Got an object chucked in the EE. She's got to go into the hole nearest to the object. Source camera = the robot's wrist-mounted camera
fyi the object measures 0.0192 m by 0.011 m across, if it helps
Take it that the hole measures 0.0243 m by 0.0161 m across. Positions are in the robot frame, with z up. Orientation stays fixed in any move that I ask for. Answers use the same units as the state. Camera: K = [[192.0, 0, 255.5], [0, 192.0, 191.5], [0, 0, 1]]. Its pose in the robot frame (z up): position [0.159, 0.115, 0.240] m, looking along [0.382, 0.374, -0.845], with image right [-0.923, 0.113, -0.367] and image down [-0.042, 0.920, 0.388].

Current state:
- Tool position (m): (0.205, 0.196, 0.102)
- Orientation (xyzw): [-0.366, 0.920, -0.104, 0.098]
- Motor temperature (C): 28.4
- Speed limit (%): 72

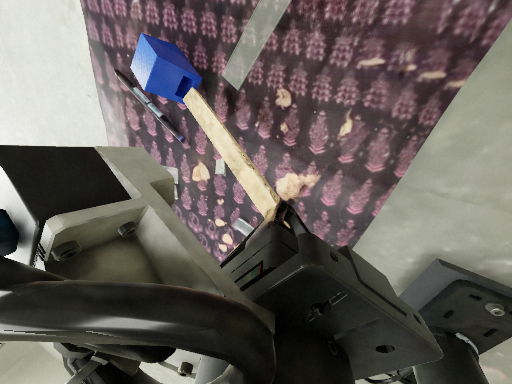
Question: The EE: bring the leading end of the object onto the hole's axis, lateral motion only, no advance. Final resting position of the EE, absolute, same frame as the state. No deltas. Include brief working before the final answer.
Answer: Now at (0.205, 0.196, 0.102)
Move by (-0.002, -0.006, 0.007)
x: 0.205 - 0.002 = 0.203
y: 0.196 - 0.006 = 0.190
z: 0.102 + 0.007 = 0.109
So: (0.203, 0.190, 0.109)
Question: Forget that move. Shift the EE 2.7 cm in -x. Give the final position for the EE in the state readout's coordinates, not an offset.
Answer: (0.178, 0.196, 0.102)
